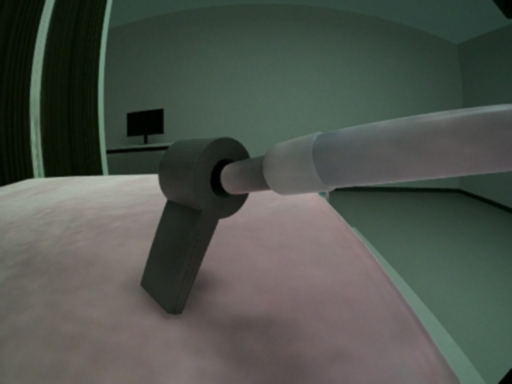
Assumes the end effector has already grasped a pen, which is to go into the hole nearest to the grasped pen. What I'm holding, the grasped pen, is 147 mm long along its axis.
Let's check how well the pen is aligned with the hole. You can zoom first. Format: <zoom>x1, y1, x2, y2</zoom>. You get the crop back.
<zoom>190, 110, 360, 280</zoom>
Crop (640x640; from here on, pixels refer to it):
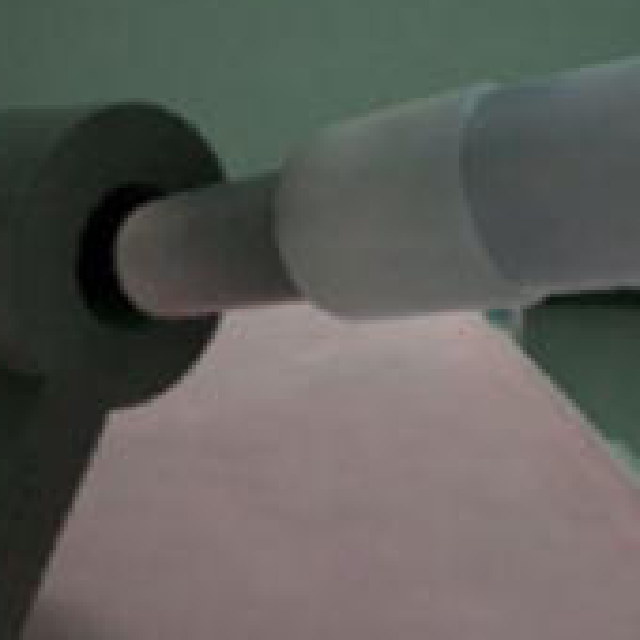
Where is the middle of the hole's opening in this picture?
[136, 258]
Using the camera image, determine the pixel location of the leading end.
[152, 261]
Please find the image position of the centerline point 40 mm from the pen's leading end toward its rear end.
[569, 193]
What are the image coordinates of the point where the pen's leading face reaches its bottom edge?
[151, 319]
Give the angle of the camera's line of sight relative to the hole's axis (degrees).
44 degrees
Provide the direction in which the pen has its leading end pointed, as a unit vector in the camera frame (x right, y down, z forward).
[-0.74, 0.08, 0.67]
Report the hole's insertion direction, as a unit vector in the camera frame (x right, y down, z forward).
[-0.77, -0.15, 0.62]
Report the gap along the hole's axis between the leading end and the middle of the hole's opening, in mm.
3 mm
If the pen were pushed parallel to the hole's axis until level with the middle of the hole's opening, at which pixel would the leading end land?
[128, 257]
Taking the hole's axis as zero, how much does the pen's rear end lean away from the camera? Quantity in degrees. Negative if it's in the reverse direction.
-4
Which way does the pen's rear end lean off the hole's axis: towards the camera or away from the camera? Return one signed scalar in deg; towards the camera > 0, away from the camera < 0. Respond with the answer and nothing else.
4
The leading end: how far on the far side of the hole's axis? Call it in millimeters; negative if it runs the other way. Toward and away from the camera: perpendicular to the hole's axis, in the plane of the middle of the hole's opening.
-1
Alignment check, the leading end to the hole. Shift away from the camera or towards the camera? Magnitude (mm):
Away, 1 mm
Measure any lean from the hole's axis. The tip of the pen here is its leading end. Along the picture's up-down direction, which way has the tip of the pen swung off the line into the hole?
Downward
